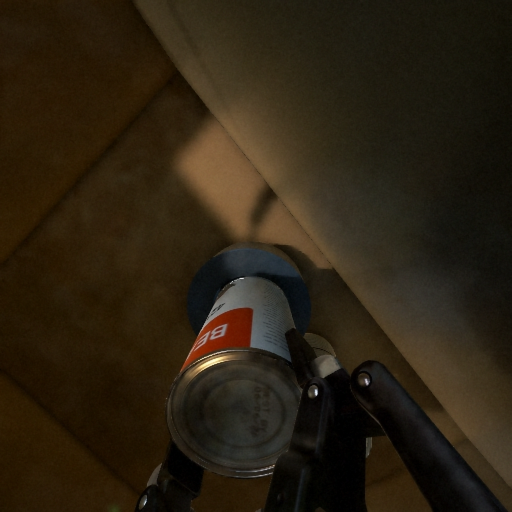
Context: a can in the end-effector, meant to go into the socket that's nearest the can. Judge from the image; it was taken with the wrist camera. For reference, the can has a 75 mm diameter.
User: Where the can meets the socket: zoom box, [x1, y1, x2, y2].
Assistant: [150, 210, 390, 450]
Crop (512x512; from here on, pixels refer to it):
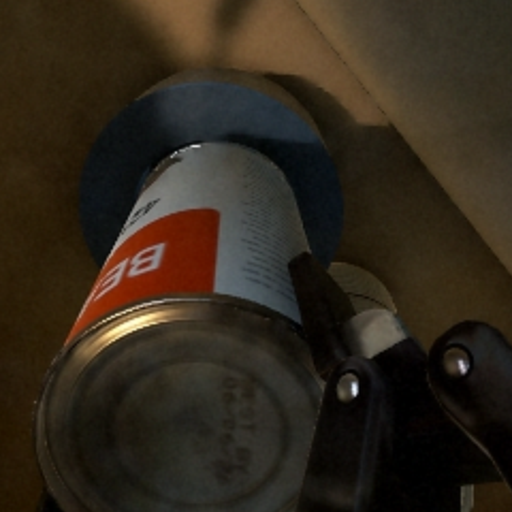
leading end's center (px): (217,218)
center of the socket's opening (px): (208,213)
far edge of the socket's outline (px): (193,279)
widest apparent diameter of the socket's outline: 152 px
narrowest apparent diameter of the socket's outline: 139 px
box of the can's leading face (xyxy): [136, 140, 298, 291]
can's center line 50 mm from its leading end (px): (211,283)
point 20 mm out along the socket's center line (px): (203,233)
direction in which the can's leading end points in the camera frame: [0.02, -0.20, 0.98]
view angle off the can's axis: 27°
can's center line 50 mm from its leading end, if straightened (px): (204,283)
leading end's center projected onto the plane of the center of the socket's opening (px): (220,203)

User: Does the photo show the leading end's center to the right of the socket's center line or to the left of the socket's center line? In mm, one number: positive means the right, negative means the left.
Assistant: 5

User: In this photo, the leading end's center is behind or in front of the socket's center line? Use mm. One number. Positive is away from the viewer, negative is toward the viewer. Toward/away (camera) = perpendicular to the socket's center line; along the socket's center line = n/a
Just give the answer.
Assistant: -7

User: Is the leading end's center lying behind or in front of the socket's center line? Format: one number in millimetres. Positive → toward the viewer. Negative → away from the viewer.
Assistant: 7

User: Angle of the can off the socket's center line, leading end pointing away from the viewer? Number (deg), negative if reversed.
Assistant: 1
